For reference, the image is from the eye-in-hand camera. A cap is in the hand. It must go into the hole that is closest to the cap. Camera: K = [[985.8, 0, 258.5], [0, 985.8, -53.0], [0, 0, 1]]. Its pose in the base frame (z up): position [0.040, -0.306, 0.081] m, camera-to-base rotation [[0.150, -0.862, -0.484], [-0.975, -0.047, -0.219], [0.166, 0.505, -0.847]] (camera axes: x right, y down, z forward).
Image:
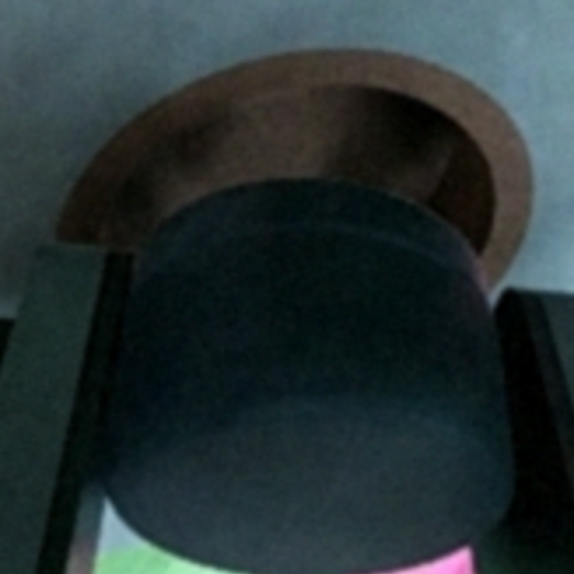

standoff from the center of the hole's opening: 4 mm
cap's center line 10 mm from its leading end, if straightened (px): (332, 389)
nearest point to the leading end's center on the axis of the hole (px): (310, 279)
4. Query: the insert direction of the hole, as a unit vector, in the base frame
[0.00, 0.00, -1.00]
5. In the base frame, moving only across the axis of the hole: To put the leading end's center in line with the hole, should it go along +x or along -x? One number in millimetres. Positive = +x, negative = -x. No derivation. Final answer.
0
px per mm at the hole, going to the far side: 7.9
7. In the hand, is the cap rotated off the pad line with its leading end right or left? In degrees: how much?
1 degree left
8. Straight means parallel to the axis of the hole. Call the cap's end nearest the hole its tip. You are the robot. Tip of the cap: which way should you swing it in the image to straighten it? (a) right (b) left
b
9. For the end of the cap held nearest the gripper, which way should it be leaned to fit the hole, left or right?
right
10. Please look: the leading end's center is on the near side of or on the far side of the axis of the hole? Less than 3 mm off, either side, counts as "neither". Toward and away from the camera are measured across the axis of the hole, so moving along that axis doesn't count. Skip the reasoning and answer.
neither
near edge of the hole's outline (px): (261, 92)
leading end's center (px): (305, 283)
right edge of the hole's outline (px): (495, 190)
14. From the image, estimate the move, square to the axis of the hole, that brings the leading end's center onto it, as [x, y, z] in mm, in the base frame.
[0.4, -0.4, 0.0]
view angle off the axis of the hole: 49 degrees
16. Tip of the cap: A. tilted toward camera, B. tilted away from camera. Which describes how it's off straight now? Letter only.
A
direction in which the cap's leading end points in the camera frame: [0.02, -0.62, 0.78]
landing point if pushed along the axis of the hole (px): (296, 248)
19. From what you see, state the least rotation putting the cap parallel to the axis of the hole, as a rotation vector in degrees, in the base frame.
[9, 9, 0]
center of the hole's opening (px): (301, 244)
